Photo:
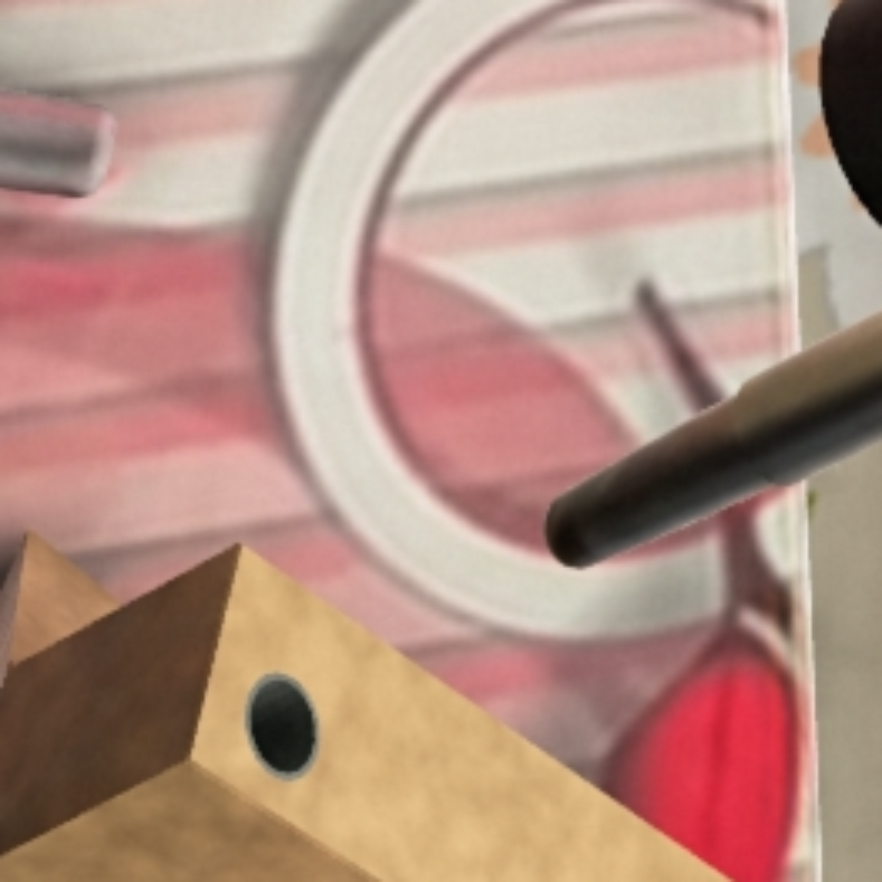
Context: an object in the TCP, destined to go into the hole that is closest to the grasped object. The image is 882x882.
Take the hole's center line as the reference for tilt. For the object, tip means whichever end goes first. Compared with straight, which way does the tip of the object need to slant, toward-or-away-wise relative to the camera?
Toward the camera

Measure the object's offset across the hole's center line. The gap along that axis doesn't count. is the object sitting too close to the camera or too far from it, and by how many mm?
too far from the camera, 1 mm

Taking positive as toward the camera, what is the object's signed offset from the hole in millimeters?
-1 mm

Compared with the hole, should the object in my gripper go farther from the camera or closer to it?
It should go closer to the camera.

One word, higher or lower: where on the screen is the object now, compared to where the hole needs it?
higher

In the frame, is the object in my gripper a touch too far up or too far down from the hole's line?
up

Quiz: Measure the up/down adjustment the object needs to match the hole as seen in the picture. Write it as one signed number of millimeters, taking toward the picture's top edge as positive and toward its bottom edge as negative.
-3 mm
